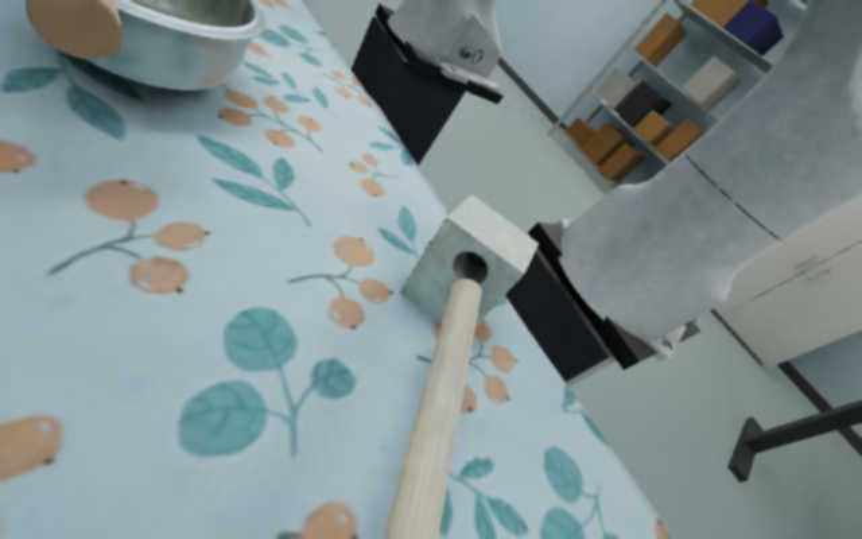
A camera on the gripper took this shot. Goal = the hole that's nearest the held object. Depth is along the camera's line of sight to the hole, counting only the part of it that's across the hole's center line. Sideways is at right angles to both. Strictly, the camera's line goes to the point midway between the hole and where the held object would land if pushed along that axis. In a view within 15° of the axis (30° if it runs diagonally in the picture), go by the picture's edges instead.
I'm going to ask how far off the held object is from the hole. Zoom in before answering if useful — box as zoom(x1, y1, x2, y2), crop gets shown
zoom(350, 230, 540, 420)
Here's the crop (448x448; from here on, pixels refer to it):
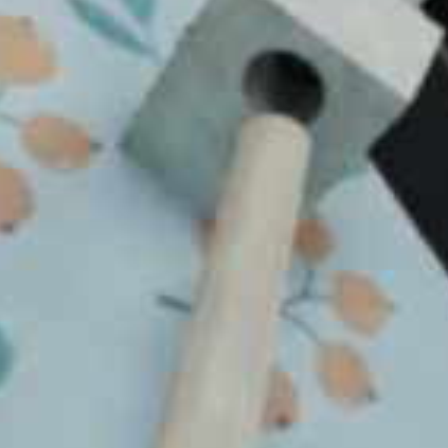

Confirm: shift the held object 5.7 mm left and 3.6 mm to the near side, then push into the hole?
Not yet. Tilt the held object's rear end 14.2° left, pivoting on its leading end. Then make that move, and slide it straight in.

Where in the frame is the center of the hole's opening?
(282, 89)

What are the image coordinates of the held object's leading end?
(275, 139)

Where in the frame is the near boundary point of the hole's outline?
(304, 58)

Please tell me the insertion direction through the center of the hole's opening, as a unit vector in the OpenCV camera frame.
[0.42, -0.45, 0.79]

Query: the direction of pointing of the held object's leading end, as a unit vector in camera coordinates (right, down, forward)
[0.22, -0.59, 0.78]

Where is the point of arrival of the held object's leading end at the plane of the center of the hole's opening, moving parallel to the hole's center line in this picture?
(293, 112)
